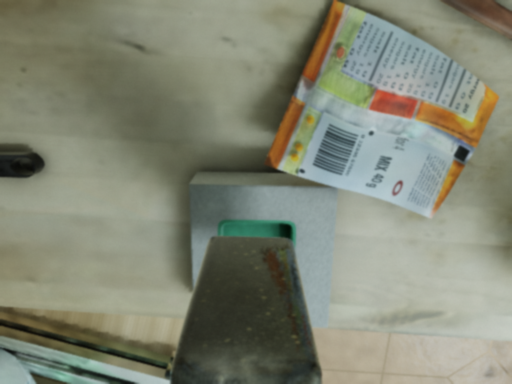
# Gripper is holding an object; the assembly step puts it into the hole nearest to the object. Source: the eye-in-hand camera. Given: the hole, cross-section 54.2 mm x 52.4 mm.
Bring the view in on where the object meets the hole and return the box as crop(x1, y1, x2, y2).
crop(80, 80, 380, 380)
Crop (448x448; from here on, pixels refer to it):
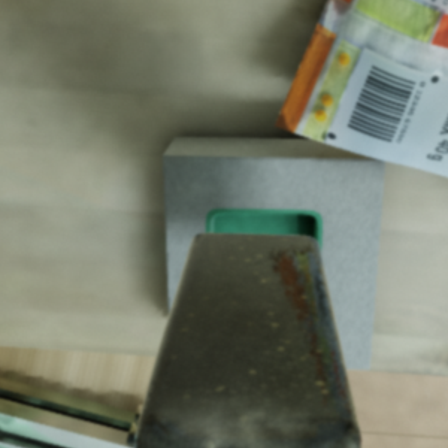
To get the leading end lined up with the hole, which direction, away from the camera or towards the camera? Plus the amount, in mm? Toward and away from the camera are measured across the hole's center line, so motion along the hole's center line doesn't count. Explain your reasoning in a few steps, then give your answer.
Leading end at (253, 288), hole at (263, 261)
Gap along the axis ≈ 52.0 mm
Pushed straight in, it lands at (257, 239)
Its miss has a component of 21.9 px towards the camera
Scale that way ≈ 1.81 px/mm
Offset = 21.9 / 1.81 = 12.1 mm
Answer: 12.1 mm away
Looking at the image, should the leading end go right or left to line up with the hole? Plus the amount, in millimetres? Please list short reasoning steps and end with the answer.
Leading end at (253, 288), hole at (263, 261)
Gap along the axis ≈ 52.0 mm
Pushed straight in, it lands at (257, 239)
Its miss has a component of 7.3 px left
Scale that way ≈ 1.97 px/mm
Offset = 7.3 / 1.97 = 3.7 mm
Answer: 3.7 mm right
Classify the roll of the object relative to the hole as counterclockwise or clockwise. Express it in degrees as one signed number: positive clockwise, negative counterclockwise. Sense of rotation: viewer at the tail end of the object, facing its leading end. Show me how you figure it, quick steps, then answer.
Across its leading end, its midline runs from (191, 286) to (315, 289)
Matched to the hole, that would run from (192, 287) to (315, 288)
So it's rolled about 1° clockwise
Answer: 1
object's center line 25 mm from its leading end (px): (252, 319)
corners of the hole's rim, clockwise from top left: (209, 212), (318, 214), (314, 308), (210, 306)
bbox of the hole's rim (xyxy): [209, 212, 318, 308]
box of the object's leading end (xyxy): [191, 230, 319, 342]
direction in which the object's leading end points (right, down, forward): [0.00, -0.28, 0.96]
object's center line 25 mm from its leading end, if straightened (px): (251, 319)
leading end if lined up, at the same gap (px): (261, 314)
